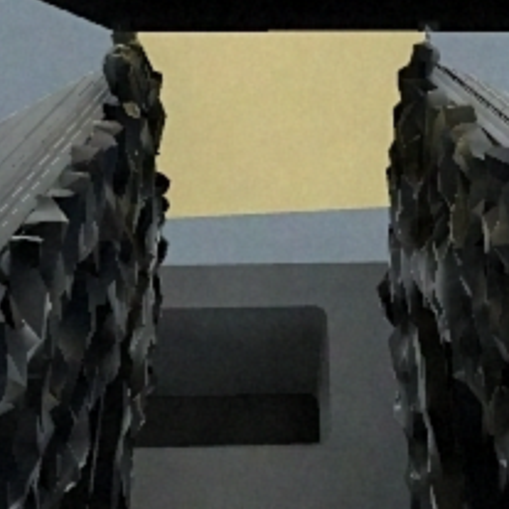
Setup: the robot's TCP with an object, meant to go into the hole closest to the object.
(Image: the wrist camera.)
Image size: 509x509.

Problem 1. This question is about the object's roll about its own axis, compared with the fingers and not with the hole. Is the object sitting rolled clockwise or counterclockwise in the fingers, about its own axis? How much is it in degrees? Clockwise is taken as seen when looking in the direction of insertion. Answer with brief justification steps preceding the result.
Across its leading end, its midline runs from [141, 166] to [399, 153]
Square in the fingers, that would run from [142, 160] to [399, 159]
So it's rolled about 3° counterclockwise
Answer: Counterclockwise, 3°
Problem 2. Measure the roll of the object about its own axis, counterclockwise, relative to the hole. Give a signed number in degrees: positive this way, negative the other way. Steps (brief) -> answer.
Across its leading end, its midline runs from [141, 166] to [399, 153]
Matched to the hole, that would run from [142, 161] to [399, 158]
So it's rolled about 2° counterclockwise
Answer: +2
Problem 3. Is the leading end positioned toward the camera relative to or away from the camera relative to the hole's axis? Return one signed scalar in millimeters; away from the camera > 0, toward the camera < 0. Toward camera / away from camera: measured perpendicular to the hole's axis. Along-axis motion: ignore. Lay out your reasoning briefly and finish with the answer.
Leading end at [271, 159], hole at [209, 374]
Gap along the axis ≈ 34.6 mm
Pushed straight in, it lands at [263, 359]
Its miss has a component of 14.4 px away from the camera
Scale that way ≈ 10.67 px/mm
Offset = 14.4 / 10.67 = 1.3 mm
Answer: +1.3
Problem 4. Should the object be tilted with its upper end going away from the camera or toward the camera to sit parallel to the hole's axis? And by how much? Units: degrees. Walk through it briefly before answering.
Leading end at [271, 159]
10 mm back along its center line: [274, 74]
If it were straight, that would be at [274, 87]
The difference has a component of 13.6 px away from the camera
At about 11.17 px/mm, that's 13.6 / 11.17 = 1.2 mm
Its upper end leans asin(1.2 / 10) = 7° that way, so its leading end points toward the camera
Answer: Toward, 7°
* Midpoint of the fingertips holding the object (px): [274, 135]
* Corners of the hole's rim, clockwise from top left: [94, 309], [327, 305], [332, 443], [81, 449]
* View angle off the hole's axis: 24°
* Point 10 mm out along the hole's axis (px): [209, 323]
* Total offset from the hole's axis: 5.3 mm
